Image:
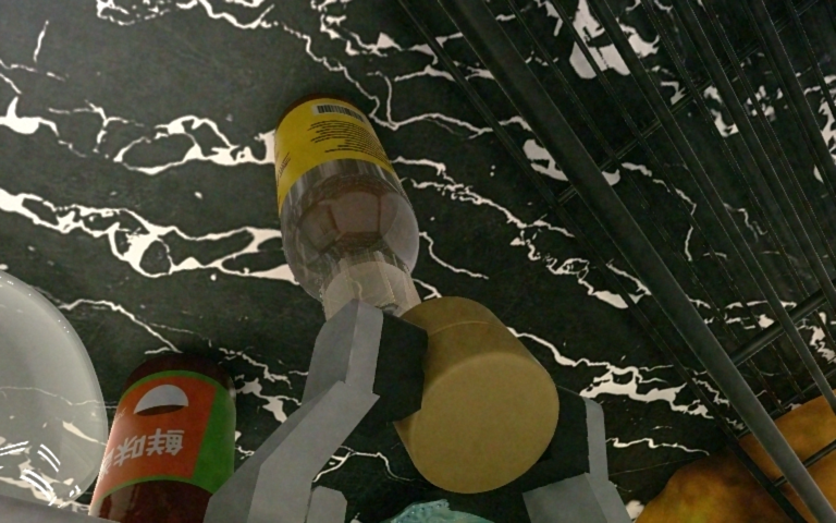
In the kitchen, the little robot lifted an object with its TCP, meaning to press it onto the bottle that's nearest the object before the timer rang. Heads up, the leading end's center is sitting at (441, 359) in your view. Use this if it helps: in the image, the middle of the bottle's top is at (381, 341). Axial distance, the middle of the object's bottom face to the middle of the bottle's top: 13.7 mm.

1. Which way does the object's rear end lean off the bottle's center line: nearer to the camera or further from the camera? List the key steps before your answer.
Leading end at (441, 359)
20 mm back along its center line: (475, 409)
If it were straight, that would be at (466, 422)
The difference has a component of 9.1 px nearer to the camera
At about 4.01 px/mm, that's 9.1 / 4.01 = 2.3 mm
Its rear end leans asin(2.3 / 20) = 7° that way, so its leading end points further from the camera
Answer: Nearer

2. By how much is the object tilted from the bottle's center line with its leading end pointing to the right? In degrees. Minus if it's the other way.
-7

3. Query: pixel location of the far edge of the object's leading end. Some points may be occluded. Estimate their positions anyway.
(459, 414)

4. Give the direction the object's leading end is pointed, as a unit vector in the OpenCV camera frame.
[-0.28, -0.33, 0.90]

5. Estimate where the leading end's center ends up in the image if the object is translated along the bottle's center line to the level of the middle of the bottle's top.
(427, 324)
